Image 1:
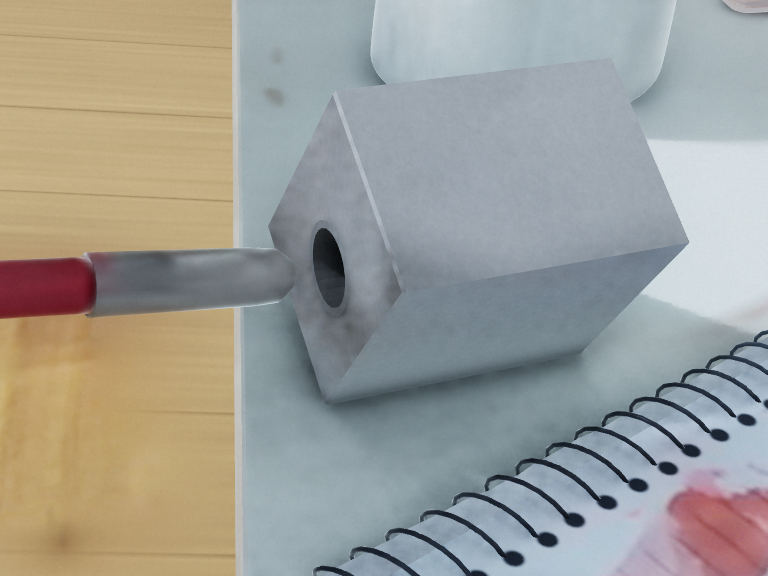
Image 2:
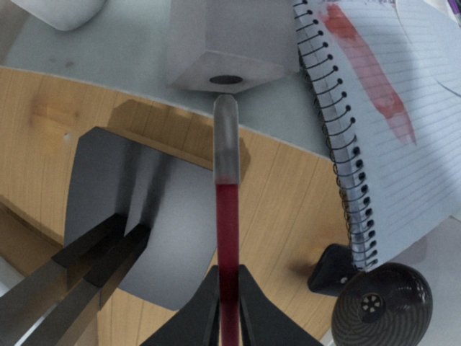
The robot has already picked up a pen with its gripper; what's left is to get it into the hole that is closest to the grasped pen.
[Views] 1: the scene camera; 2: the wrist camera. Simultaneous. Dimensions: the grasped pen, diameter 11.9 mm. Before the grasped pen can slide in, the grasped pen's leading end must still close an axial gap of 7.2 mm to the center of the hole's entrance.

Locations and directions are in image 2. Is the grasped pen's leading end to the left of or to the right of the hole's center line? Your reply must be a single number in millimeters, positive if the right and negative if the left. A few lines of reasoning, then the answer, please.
Leading end at [225, 95], hole at [226, 80]
Gap along the axis ≈ 7.2 mm
Pushed straight in, it lands at [225, 80]
Its miss has a component of 0.9 px to the left
Scale that way ≈ 2.15 px/mm
Offset = 0.9 / 2.15 = 0.4 mm
=> -0.4

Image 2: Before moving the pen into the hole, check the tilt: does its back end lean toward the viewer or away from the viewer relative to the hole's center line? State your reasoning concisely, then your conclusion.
If it were straight, the pen would be seen about 78° from end-on
It's seen about 70° from end-on
Its back end leans 78 - 70 = 8° toward the viewer, so its leading end points away from the viewer
=> Toward
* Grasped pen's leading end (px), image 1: [292, 274]
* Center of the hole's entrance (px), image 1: [328, 268]
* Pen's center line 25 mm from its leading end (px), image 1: [169, 281]
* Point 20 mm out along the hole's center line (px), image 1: [231, 284]
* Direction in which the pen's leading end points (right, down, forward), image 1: [0.88, -0.05, 0.46]
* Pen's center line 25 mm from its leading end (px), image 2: [226, 148]
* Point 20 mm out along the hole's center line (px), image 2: [226, 122]
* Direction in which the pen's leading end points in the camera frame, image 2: [-0.02, -1.00, -0.01]
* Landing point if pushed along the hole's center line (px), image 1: [327, 268]

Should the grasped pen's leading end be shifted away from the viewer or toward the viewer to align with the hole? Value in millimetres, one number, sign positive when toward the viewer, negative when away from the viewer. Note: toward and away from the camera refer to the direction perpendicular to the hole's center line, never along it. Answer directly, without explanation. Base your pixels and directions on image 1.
0.6
